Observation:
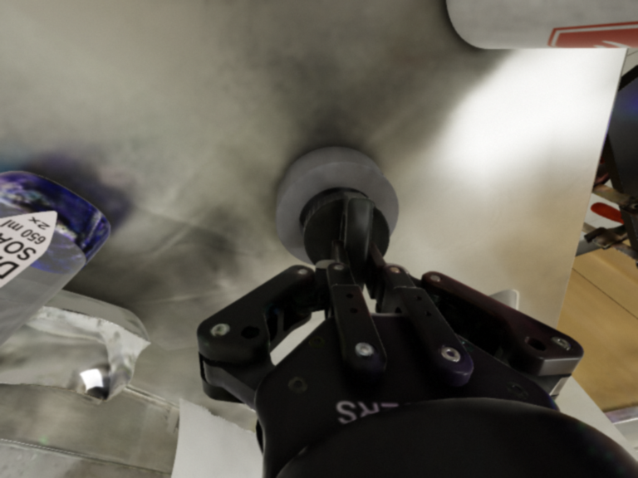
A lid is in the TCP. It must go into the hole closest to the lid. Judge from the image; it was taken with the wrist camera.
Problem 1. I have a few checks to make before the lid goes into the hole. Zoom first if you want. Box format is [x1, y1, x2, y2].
[240, 120, 460, 340]
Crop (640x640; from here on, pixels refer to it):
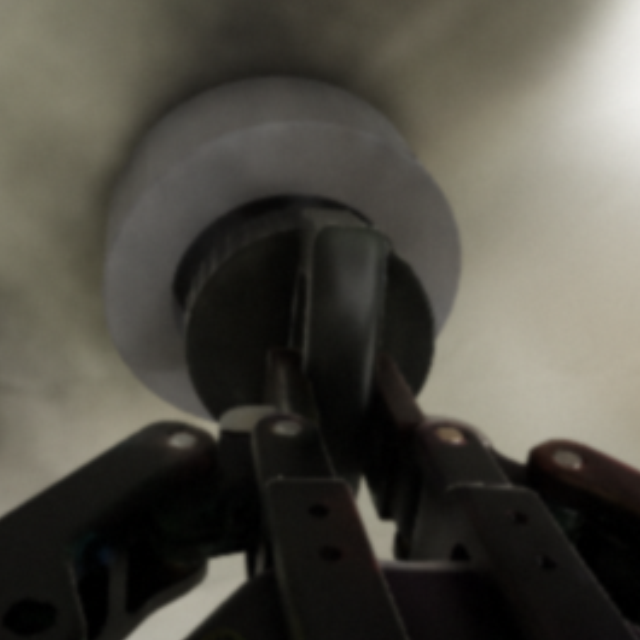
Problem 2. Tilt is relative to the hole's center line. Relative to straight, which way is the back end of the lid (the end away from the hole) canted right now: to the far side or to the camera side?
Camera side
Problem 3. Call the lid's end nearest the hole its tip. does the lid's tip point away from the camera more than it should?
yes
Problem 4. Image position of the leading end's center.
(301, 321)
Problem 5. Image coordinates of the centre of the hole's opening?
(284, 298)
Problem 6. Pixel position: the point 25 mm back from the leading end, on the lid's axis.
(312, 356)
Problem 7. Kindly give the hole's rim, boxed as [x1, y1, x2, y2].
[171, 194, 396, 384]
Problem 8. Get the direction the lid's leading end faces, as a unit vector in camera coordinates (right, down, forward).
[-0.02, -0.40, 0.91]
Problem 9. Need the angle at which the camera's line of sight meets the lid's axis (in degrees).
23
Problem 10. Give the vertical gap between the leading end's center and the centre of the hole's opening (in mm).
13
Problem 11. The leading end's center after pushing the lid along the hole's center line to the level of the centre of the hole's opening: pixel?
(294, 297)
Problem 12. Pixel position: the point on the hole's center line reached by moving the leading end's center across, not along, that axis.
(291, 322)
